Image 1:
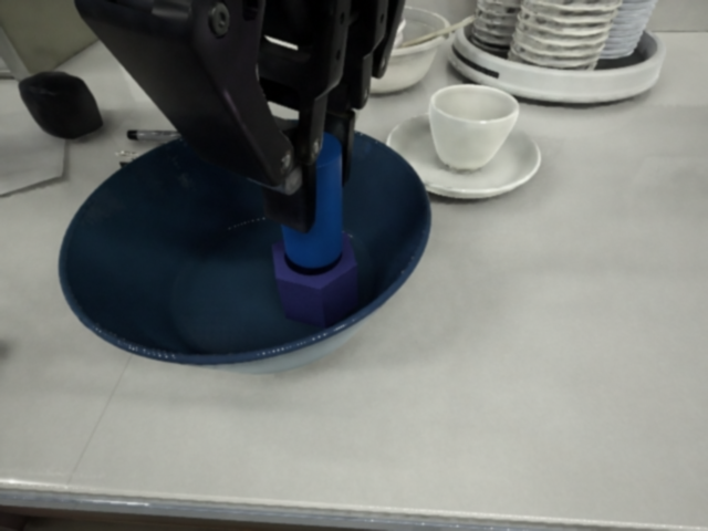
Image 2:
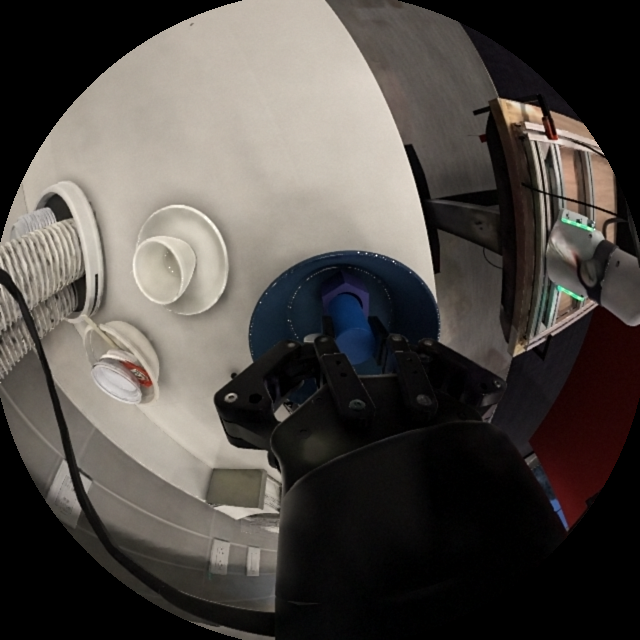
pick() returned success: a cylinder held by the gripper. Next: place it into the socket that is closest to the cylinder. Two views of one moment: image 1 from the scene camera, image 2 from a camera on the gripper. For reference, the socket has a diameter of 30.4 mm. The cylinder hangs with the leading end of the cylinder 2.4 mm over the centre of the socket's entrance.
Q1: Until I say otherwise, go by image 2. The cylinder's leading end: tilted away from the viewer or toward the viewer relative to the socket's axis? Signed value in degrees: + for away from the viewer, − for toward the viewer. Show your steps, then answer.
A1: Leading end at (343, 309)
50 mm back along its center line: (352, 339)
If it were straight, that would be at (351, 342)
The difference has a component of 2.3 px toward the viewer
At about 1.14 px/mm, that's 2.3 / 1.14 = 2.0 mm
Its back end leans asin(2.0 / 50) = 2° that way, so its leading end points away from the viewer
Answer: 2
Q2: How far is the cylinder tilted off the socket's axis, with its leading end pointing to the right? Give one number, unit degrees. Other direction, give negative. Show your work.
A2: Leading end at (343, 309)
50 mm back along its center line: (352, 339)
If it were straight, that would be at (351, 342)
The difference has a component of 1.3 px to the right
At about 1.42 px/mm, that's 1.3 / 1.42 = 0.9 mm
Its back end leans asin(0.9 / 50) = 1° that way, so its leading end points to the left
Answer: -1
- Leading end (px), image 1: (314, 247)
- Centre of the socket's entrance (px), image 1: (313, 253)
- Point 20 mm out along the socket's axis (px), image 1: (309, 225)
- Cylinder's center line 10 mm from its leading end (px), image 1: (313, 233)
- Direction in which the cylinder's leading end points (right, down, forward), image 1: [-0.02, 0.66, 0.75]
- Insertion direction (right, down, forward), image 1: [0.02, 0.67, 0.74]
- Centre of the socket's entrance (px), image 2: (346, 307)
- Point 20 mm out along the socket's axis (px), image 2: (349, 318)
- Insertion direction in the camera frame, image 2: [-0.02, -0.50, 0.86]
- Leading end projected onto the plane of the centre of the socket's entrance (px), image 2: (343, 308)
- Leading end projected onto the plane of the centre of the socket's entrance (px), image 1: (314, 250)
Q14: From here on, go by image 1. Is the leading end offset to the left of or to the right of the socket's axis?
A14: Right
